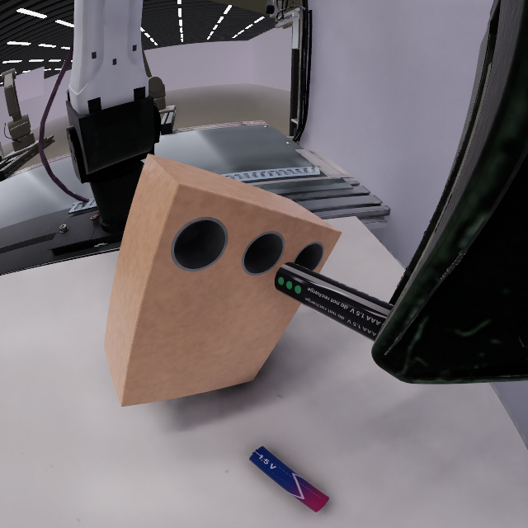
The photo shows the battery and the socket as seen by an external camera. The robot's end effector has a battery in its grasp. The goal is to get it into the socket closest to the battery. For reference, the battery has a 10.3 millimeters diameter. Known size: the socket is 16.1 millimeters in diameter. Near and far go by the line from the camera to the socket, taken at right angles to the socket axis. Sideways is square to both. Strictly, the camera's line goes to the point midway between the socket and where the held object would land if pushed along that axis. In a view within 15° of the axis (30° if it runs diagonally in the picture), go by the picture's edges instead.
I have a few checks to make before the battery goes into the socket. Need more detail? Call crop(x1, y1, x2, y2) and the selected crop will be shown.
crop(200, 200, 380, 380)
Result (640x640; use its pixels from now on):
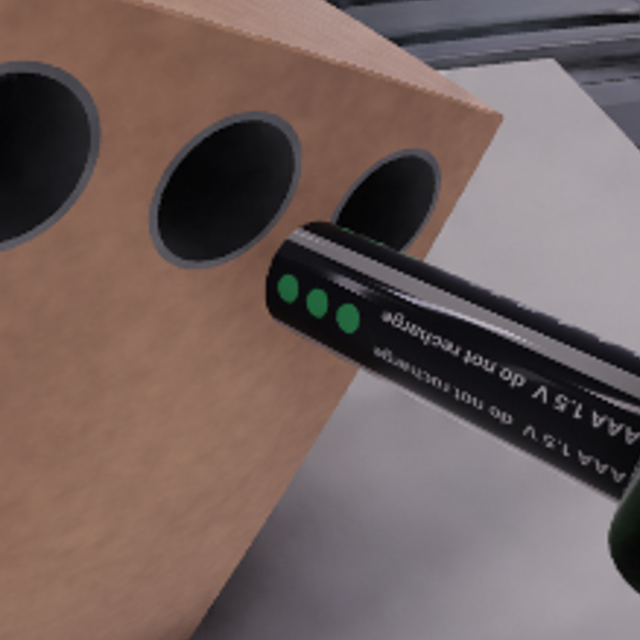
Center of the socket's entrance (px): (228, 193)
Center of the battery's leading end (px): (303, 273)
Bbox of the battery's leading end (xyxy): [260, 218, 342, 326]
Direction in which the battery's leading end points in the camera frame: [-0.64, -0.30, 0.71]
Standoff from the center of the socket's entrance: 13 mm
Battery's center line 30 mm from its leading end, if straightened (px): (541, 497)
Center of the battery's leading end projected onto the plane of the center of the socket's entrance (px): (224, 199)

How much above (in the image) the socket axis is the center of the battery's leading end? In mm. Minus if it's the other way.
-1

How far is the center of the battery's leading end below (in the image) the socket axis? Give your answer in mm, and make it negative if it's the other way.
1

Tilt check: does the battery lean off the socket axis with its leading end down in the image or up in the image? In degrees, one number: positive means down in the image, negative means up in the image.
13

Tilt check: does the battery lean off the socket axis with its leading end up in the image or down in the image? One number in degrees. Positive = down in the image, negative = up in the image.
13
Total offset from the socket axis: 1 mm
